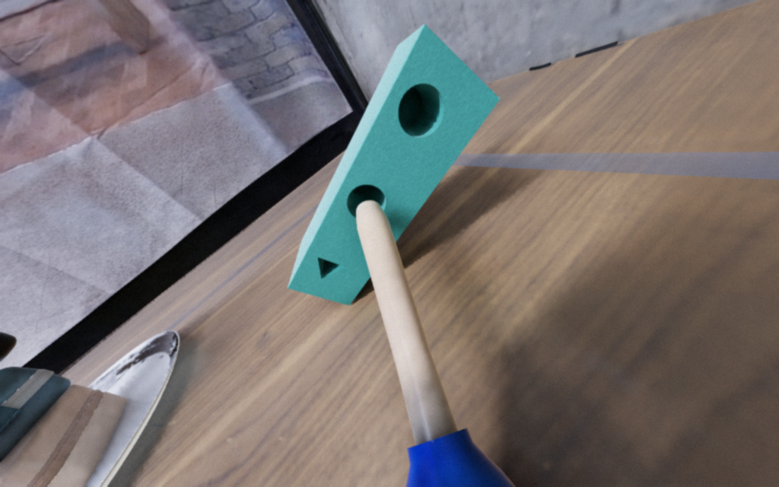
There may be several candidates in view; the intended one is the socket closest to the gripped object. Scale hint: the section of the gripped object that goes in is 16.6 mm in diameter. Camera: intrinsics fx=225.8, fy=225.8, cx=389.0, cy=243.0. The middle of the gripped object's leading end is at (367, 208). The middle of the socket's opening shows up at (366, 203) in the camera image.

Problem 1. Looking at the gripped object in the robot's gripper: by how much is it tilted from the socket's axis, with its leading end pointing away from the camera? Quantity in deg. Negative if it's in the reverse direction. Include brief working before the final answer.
Leading end at (367, 208)
50 mm back along its center line: (390, 282)
If it were straight, that would be at (377, 266)
The difference has a component of 21.4 px away from the camera
At about 1.85 px/mm, that's 21.4 / 1.85 = 11.6 mm
Its rear end leans asin(11.6 / 50) = 13° that way, so its leading end points towards the camera
Final answer: -13
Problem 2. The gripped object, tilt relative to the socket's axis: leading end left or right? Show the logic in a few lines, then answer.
Leading end at (367, 208)
50 mm back along its center line: (390, 282)
If it were straight, that would be at (377, 266)
The difference has a component of 10.9 px right
At about 2.52 px/mm, that's 10.9 / 2.52 = 4.3 mm
Its rear end leans asin(4.3 / 50) = 5° that way, so its leading end points left
Final answer: left
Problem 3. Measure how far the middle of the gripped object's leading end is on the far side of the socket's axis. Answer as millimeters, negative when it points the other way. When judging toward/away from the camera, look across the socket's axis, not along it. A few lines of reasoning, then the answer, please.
Leading end at (367, 208), socket at (366, 203)
Gap along the axis ≈ 6.0 mm
Pushed straight in, it lands at (367, 203)
Its miss has a component of 0.1 px away from the camera
Scale that way ≈ 1.59 px/mm
Offset = 0.1 / 1.59 = 0.1 mm
Final answer: 0.1
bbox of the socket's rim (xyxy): [347, 184, 385, 220]
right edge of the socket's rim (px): (385, 200)
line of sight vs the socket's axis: 25°
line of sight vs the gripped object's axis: 40°
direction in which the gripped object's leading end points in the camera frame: [-0.25, -0.72, 0.64]
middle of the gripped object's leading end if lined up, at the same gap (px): (367, 208)
